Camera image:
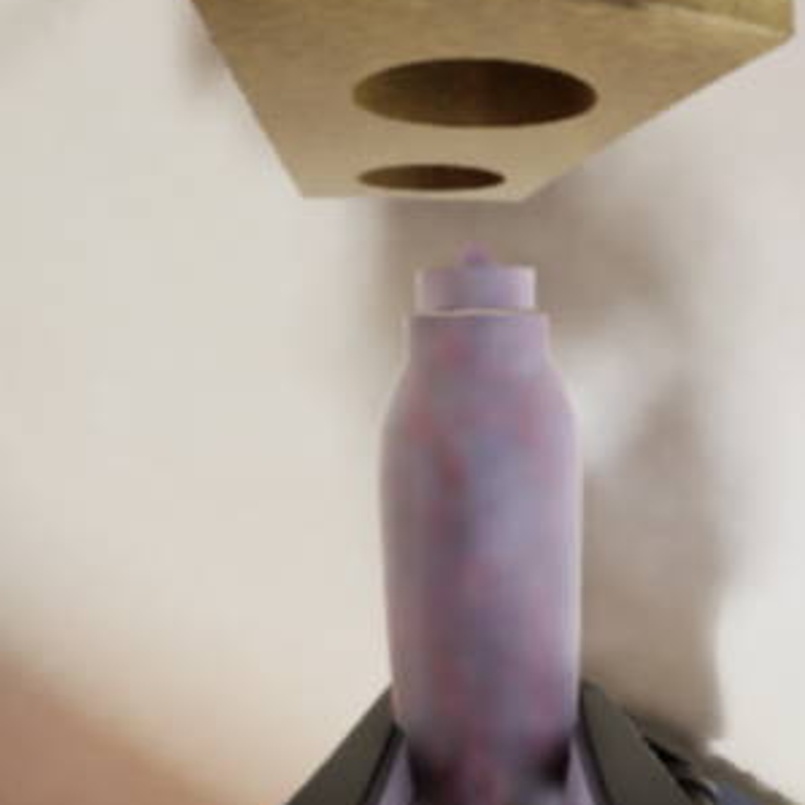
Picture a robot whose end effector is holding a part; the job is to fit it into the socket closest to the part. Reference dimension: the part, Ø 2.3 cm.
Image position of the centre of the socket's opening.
(474, 98)

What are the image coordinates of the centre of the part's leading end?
(475, 241)

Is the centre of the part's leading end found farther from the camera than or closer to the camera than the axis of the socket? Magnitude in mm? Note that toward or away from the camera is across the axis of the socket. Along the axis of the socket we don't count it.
Closer, 1.7 mm

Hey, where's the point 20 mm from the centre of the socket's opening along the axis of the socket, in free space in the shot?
(470, 271)

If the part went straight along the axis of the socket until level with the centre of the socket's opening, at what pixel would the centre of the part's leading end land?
(479, 94)

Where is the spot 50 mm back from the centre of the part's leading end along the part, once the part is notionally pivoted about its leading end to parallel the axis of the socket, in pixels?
(472, 665)

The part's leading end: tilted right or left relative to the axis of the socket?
Left

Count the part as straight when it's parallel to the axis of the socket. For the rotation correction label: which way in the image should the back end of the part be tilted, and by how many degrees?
Left, 2°

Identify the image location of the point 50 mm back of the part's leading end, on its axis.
(484, 668)
